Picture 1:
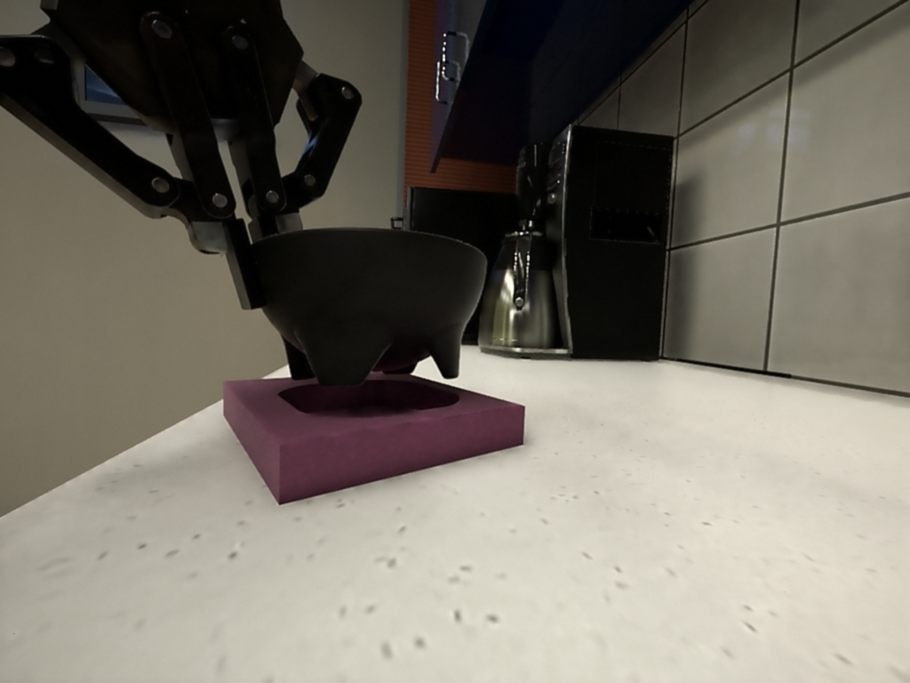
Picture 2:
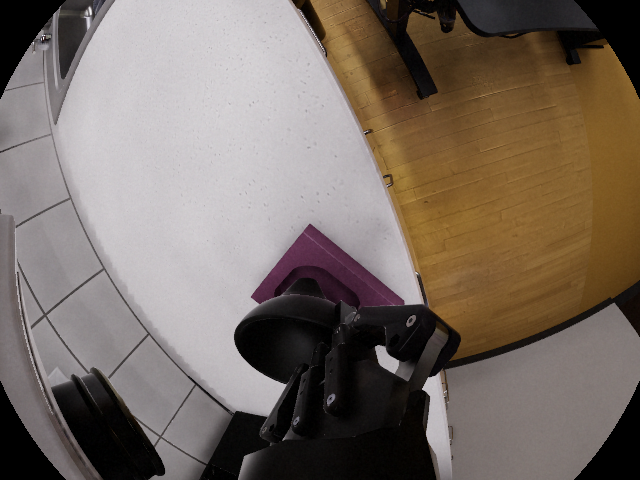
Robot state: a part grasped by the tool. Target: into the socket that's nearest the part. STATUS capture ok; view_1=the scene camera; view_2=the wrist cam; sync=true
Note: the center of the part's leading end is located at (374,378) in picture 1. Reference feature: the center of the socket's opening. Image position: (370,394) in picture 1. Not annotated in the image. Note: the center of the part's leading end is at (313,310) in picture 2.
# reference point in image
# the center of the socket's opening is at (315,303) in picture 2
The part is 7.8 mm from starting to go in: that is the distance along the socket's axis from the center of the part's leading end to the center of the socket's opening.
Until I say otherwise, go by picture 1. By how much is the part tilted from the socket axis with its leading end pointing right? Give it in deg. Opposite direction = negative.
2

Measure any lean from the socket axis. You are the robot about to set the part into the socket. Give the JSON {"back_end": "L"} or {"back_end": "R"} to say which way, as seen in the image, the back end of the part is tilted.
{"back_end": "L"}

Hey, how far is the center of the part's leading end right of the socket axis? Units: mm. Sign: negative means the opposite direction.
2.0

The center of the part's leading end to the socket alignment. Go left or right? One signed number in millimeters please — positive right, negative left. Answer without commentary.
-2.0

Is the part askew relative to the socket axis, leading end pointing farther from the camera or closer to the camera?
closer

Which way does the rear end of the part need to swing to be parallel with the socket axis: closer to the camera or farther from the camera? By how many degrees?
closer, 6°
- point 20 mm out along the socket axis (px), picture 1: (371,356)
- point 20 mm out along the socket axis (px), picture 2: (310,316)
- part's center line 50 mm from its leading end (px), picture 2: (302,350)
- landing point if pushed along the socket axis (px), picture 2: (315,305)
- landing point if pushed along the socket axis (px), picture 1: (374,393)
